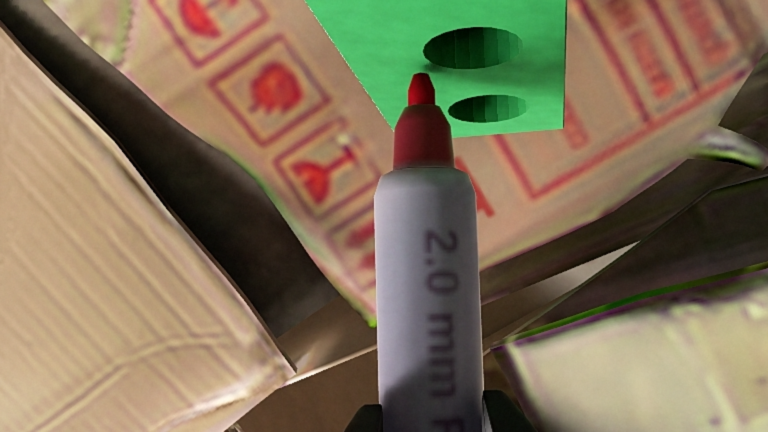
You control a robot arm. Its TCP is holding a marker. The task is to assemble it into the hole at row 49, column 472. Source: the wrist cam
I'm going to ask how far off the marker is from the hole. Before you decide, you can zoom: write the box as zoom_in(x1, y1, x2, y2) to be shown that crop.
zoom_in(270, 0, 550, 280)
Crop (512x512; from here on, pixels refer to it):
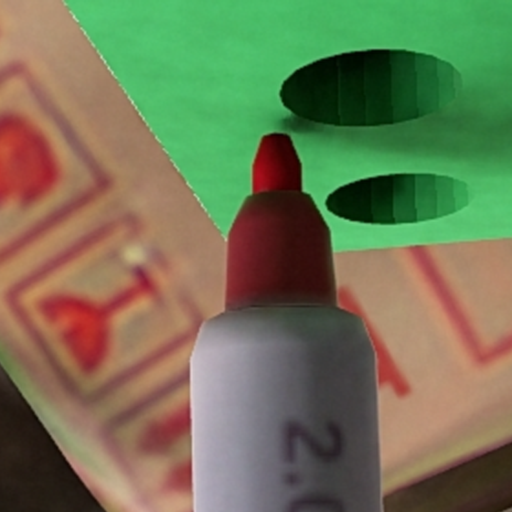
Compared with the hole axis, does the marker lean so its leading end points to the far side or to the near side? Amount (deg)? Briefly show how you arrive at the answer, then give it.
If it were straight, the marker would be seen about 67° from end-on
It's seen about 73° from end-on
Its tail end leans 73 - 67 = 6° to the far side, so its leading end points to the near side
Final answer: Near side, 6°
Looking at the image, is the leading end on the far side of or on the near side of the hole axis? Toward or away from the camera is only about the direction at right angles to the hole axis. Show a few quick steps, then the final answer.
Leading end at (275, 132), hole at (370, 90)
Gap along the axis ≈ 0.9 mm
Pushed straight in, it lands at (275, 122)
Its miss has a component of 27.4 px to the far side
Scale that way ≈ 4.78 px/mm
Offset = 27.4 / 4.78 = 5.7 mm
Final answer: Far side
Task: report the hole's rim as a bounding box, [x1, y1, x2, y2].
[279, 49, 462, 126]
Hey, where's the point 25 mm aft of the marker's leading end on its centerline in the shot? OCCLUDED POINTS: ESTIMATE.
(284, 415)
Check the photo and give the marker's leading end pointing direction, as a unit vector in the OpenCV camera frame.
[-0.03, -0.99, 0.12]
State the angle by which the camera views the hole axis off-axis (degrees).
66°
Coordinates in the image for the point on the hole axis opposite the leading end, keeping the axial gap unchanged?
(370, 100)
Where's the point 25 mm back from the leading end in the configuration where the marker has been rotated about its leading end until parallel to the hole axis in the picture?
(282, 411)
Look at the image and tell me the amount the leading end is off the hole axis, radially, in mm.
10.0 mm
